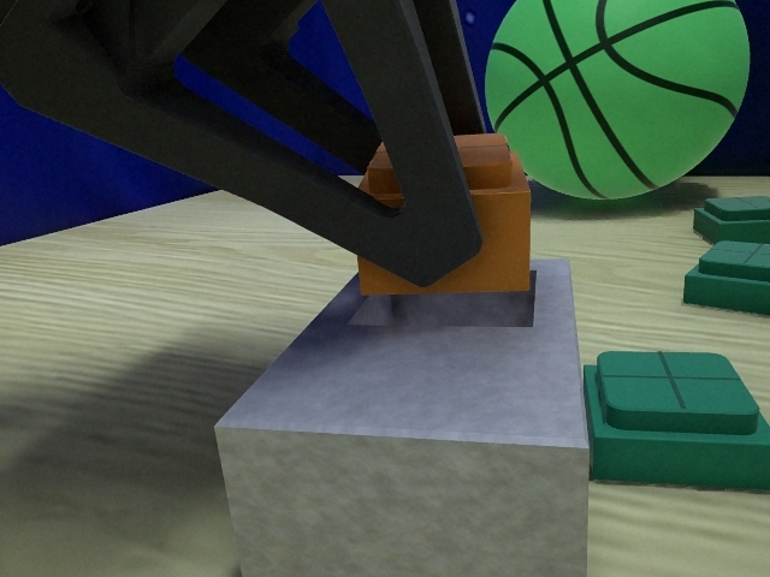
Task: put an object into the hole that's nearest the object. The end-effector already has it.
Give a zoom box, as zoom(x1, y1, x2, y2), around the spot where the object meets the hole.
zoom(280, 130, 610, 460)
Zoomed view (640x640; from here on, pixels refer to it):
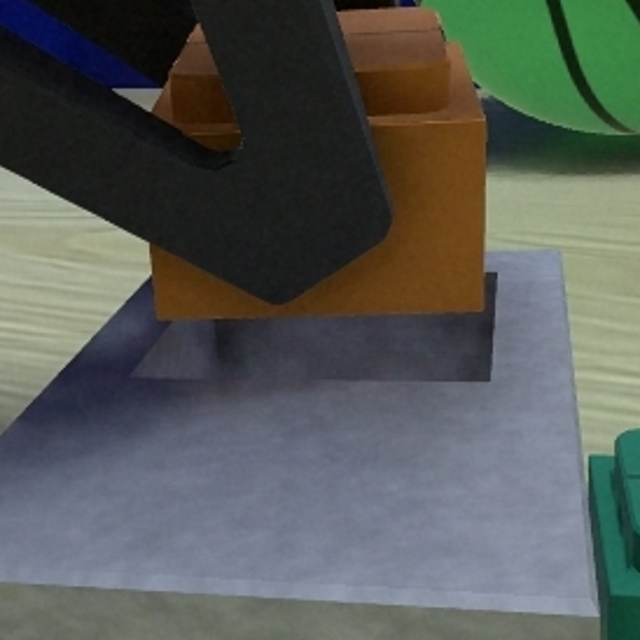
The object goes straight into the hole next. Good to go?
Not yet. Swing the object's tail end 6° to the far side, pivoting on its bottom. Roll it 7° clockwise, as seen from its tail end. Then push it straight in.
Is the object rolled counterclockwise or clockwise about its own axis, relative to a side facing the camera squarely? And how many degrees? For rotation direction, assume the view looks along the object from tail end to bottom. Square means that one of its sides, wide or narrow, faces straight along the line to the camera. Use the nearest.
Clockwise, 3°
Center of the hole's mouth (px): (328, 320)
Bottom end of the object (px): (321, 255)
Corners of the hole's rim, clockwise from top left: (209, 274), (497, 271), (490, 382), (128, 377)
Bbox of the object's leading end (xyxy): [156, 200, 484, 320]
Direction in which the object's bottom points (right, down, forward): [0.08, 0.91, 0.41]
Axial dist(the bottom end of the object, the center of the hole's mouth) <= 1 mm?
No
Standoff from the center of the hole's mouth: 7 mm
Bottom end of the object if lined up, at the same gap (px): (325, 256)
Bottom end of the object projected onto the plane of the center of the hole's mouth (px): (325, 318)
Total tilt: 6°
